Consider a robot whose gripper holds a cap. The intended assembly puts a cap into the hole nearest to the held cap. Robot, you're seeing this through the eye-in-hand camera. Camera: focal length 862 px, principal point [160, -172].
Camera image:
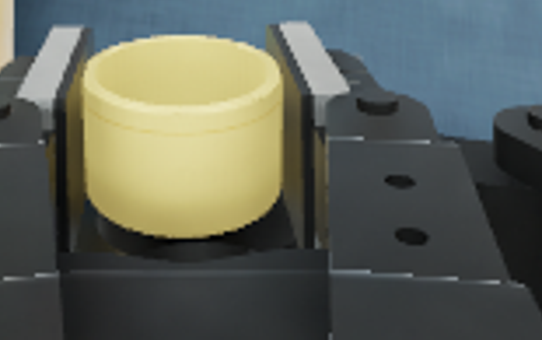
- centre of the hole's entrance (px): [199, 217]
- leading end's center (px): [183, 185]
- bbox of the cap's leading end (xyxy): [85, 140, 281, 242]
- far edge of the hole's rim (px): [197, 176]
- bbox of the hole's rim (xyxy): [97, 176, 302, 268]
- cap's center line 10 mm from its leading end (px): [182, 124]
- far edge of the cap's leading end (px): [182, 140]
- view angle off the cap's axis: 62°
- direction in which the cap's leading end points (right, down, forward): [0.02, 0.99, 0.10]
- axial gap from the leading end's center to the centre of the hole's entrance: 4.1 mm
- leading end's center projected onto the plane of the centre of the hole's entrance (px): [183, 212]
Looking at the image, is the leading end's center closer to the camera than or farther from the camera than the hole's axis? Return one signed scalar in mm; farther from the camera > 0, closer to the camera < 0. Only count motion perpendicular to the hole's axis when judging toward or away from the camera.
1.6
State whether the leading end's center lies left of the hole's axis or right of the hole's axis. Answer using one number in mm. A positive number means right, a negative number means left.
-2.3
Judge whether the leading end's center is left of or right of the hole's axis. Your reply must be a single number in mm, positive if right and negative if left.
-2.3
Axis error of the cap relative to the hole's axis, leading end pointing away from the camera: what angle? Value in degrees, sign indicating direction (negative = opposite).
6
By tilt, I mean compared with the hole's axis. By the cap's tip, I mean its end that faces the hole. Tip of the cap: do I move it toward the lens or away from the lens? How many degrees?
Toward the lens, 6°
